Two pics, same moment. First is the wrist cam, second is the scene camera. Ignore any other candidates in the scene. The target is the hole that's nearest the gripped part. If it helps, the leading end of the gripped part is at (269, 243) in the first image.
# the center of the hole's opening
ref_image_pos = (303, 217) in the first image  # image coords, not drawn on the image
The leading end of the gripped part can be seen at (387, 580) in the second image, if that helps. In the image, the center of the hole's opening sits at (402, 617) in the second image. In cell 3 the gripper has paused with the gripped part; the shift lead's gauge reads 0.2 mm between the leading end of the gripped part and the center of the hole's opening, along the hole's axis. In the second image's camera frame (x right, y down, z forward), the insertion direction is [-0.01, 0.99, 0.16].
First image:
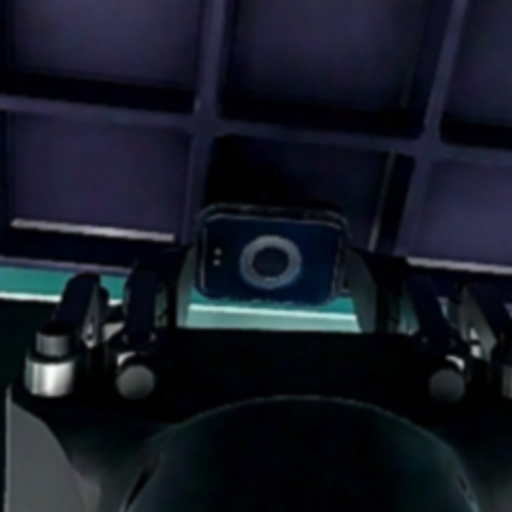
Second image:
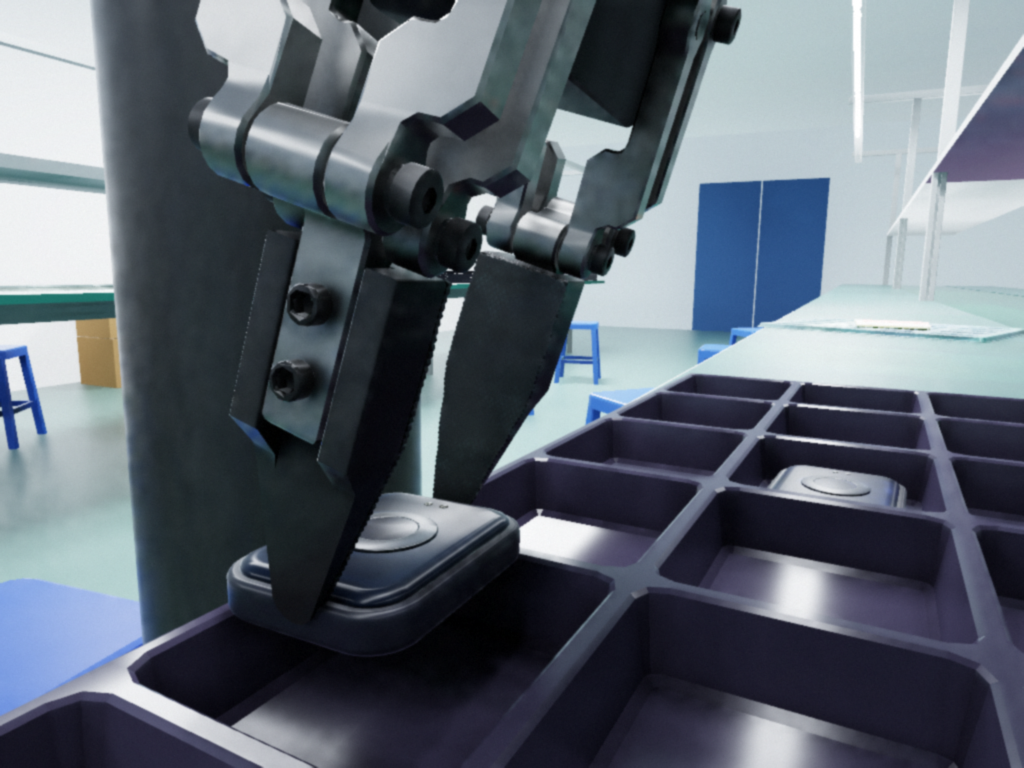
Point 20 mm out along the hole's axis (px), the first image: (308, 252)
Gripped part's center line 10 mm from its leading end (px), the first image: (270, 261)
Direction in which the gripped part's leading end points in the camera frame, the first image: [-0.02, -0.37, 0.93]
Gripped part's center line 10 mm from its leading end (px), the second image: (385, 531)
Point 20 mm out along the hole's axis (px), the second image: (400, 508)
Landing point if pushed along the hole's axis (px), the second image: (387, 581)
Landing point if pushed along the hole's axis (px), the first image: (269, 243)
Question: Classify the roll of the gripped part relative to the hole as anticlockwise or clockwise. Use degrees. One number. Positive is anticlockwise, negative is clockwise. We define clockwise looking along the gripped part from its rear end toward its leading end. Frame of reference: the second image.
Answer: +2
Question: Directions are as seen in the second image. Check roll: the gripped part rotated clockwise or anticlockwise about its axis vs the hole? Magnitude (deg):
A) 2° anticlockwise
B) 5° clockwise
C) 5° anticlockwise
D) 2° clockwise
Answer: A
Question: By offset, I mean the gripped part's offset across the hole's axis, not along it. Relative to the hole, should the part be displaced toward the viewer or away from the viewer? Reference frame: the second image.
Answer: Toward the viewer
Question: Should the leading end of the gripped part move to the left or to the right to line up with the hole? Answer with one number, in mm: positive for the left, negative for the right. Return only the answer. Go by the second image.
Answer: -2.7
